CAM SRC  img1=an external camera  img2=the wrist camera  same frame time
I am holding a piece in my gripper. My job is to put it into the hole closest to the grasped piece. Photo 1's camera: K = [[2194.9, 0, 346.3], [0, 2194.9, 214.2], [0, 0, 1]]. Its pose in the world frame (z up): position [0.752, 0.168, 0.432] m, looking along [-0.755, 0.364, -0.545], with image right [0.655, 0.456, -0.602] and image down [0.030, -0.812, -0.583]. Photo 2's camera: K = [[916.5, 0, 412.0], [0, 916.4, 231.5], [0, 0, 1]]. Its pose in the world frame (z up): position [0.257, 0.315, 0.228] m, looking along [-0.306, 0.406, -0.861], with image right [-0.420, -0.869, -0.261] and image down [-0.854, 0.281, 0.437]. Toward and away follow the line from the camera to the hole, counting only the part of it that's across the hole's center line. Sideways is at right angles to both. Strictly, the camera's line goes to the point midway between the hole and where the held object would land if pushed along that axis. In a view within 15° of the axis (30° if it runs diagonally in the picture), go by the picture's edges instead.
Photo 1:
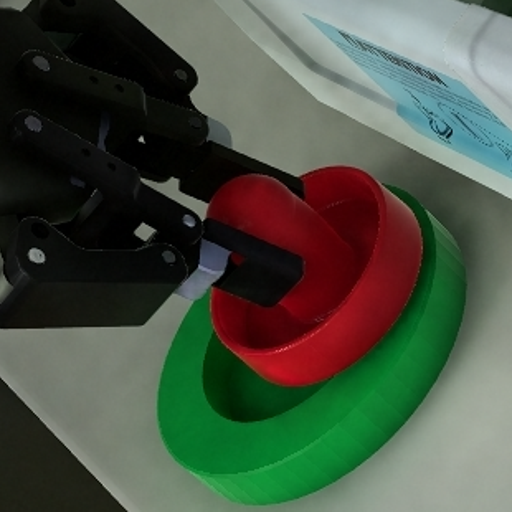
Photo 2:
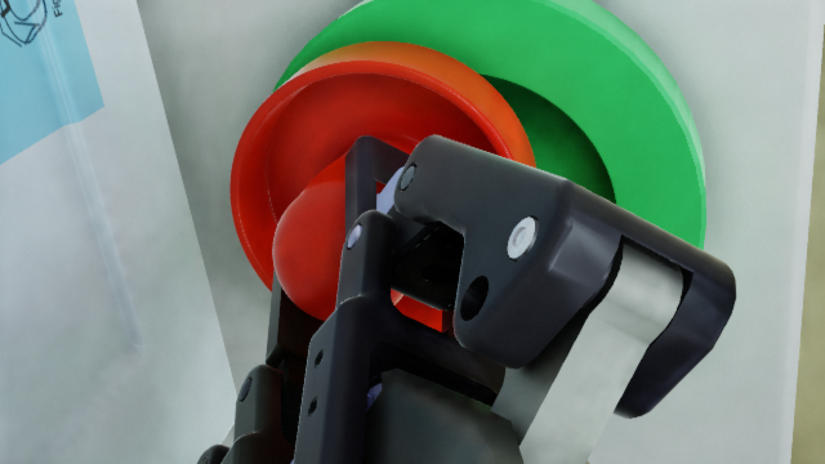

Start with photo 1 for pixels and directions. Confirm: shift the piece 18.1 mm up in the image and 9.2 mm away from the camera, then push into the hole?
Not yet. That move goes the wrong way. Swing the piece's rear end 2° up in the image and 3° away from the camera, pivoting on its leading end. Shift the piece 18.1 mm down in the image and 9.2 mm away from the camera. Then push it straight in.
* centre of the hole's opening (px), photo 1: (290,324)
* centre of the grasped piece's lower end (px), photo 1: (333,290)
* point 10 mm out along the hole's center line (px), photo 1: (272,307)
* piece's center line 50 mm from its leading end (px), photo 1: (238,210)
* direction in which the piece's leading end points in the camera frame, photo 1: [0.60, 0.53, 0.60]
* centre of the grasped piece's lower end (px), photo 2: (393,184)
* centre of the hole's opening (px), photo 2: (465,217)
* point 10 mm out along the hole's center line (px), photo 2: (457,234)
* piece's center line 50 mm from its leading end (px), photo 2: (335,266)
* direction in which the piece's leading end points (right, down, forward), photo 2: [0.23, -0.39, 0.89]
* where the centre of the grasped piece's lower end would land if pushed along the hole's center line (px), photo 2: (396,180)
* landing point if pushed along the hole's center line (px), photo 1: (338,295)

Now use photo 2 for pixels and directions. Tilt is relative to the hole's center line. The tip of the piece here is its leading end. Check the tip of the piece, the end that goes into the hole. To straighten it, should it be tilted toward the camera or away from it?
Toward the camera

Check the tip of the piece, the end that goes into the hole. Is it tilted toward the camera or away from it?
Away from it
